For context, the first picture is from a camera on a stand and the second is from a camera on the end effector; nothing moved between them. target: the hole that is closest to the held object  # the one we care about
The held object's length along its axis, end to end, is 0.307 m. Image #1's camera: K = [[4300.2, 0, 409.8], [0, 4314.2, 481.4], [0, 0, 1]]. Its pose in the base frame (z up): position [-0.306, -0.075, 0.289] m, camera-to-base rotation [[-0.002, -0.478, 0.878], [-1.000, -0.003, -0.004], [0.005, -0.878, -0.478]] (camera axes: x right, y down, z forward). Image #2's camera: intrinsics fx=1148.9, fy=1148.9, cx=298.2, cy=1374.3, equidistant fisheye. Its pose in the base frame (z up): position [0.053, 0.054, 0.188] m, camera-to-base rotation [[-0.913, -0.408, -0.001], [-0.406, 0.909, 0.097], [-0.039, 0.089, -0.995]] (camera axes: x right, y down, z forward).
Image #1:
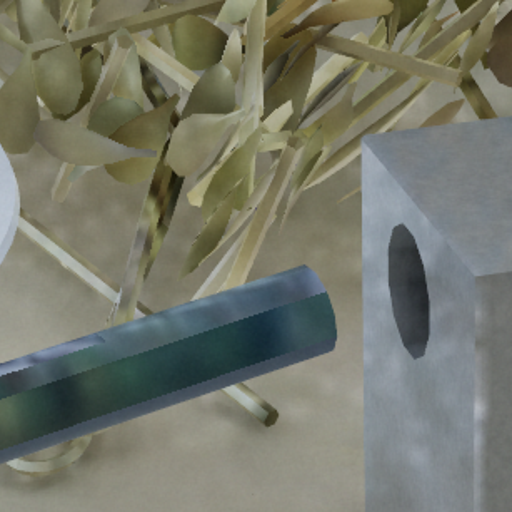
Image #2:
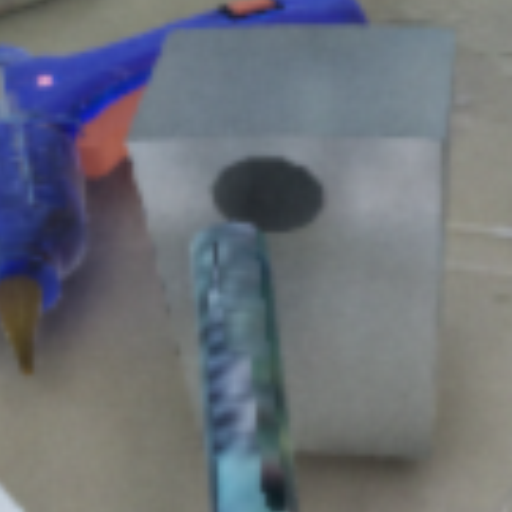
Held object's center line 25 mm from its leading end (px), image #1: [112, 376]
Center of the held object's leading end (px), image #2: [229, 246]
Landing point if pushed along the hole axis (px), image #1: [397, 297]
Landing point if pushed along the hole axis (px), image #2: [238, 209]
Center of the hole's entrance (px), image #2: [267, 195]
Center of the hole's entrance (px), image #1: [408, 291]

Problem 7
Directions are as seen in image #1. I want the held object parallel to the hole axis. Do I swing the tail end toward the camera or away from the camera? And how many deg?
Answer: Away, 7°

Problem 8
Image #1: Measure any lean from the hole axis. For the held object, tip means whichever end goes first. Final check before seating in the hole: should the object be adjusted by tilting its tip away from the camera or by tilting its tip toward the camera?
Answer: It should be adjusted by tilting its tip 7° toward the camera.
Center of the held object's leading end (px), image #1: [315, 309]
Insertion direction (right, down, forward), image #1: [0.95, -0.14, 0.27]
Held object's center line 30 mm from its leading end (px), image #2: [244, 399]
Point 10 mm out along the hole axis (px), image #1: [321, 303]

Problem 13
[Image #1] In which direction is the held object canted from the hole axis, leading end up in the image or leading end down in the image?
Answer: Up

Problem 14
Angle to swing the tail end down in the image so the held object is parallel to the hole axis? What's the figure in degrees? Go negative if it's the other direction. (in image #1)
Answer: -10

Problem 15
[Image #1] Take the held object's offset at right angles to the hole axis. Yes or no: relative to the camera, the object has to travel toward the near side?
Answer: Yes

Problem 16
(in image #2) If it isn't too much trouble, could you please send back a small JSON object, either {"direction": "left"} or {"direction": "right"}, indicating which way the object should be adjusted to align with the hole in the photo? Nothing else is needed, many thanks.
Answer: {"direction": "right"}
